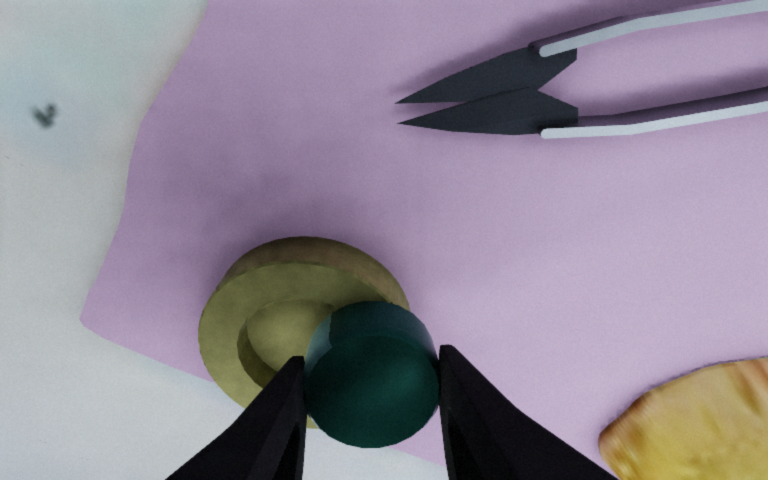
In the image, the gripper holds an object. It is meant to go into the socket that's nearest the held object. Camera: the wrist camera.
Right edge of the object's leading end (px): [433, 367]
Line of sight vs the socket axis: 42.6 degrees
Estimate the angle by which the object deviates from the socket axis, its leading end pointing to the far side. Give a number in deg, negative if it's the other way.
10.0
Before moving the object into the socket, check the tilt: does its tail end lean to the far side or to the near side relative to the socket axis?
Near side
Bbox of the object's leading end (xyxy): [306, 300, 434, 412]
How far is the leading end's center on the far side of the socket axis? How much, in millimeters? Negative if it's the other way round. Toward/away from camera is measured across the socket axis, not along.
-6.0
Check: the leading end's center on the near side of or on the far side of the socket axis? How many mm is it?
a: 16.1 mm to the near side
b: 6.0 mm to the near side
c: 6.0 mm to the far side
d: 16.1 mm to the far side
b
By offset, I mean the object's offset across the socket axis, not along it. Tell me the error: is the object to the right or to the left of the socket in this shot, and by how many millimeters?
To the right, 17.8 millimeters
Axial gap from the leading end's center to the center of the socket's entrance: 4.0 mm
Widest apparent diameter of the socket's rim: 137 px
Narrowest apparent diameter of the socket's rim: 104 px
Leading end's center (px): [371, 358]
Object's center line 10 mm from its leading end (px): [372, 381]
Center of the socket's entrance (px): [305, 354]
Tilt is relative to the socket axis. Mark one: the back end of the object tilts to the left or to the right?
right
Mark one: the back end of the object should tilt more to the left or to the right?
left
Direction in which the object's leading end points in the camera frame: [-0.05, -0.31, 0.95]
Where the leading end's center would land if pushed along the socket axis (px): [371, 348]
